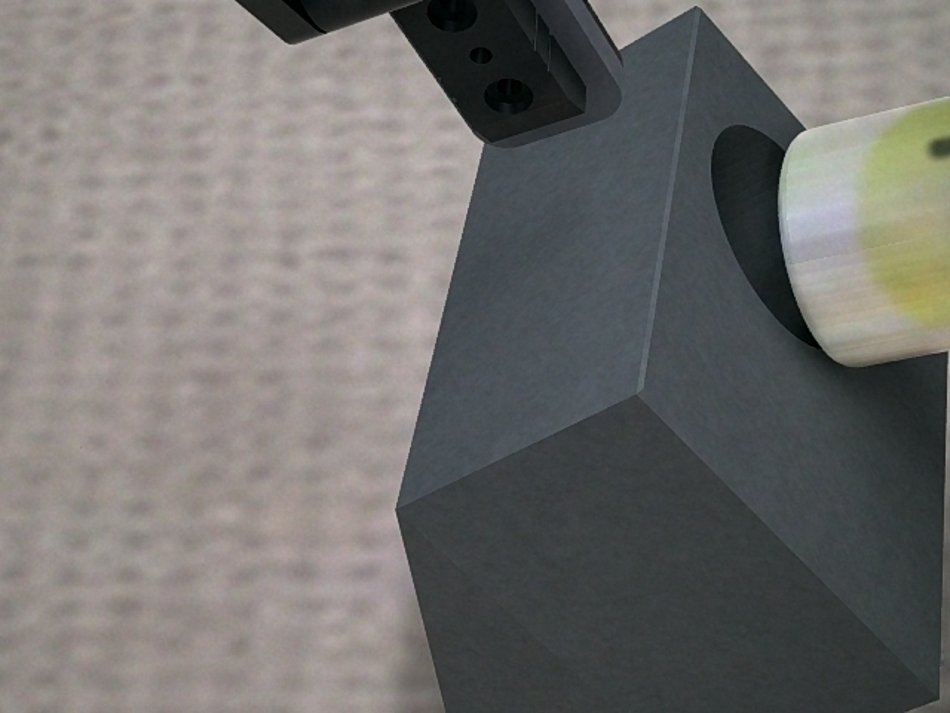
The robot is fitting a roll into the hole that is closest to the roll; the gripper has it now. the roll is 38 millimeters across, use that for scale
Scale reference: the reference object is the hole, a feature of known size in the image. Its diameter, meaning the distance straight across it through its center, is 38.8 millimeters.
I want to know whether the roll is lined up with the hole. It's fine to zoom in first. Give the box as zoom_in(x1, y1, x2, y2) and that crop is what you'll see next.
zoom_in(420, 0, 950, 530)
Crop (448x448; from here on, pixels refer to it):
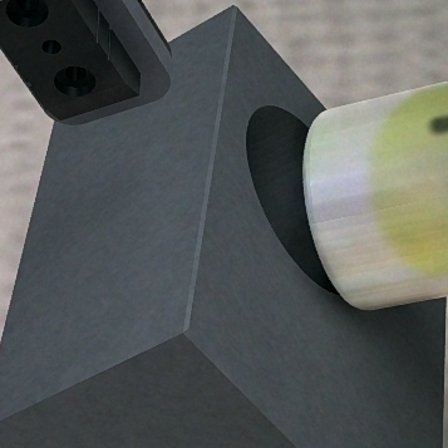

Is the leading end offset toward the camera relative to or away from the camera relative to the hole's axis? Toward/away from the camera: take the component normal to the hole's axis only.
Away

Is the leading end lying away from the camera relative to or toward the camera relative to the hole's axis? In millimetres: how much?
Away, 1.3 mm

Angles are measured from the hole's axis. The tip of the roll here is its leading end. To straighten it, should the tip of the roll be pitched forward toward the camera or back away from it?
The tip should be pitched back away from the camera.

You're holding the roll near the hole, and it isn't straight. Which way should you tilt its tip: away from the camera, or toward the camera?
away

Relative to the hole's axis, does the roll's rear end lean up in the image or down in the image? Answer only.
Down

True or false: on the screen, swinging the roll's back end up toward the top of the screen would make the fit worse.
False

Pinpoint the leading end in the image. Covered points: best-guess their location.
(341,211)

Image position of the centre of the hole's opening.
(308,199)

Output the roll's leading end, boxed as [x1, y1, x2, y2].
[298, 112, 381, 311]

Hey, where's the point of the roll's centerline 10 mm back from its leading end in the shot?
(392,200)

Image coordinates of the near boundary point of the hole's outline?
(267,219)

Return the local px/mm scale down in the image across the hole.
5.4

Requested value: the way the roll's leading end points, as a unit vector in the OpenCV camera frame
[-0.85, 0.17, 0.49]

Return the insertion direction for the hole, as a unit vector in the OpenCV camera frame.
[-0.75, 0.39, 0.53]

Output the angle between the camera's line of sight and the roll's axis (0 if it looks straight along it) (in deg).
69°

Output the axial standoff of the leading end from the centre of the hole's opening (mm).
4.3 mm

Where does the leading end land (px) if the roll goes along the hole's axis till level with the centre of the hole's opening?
(322,220)
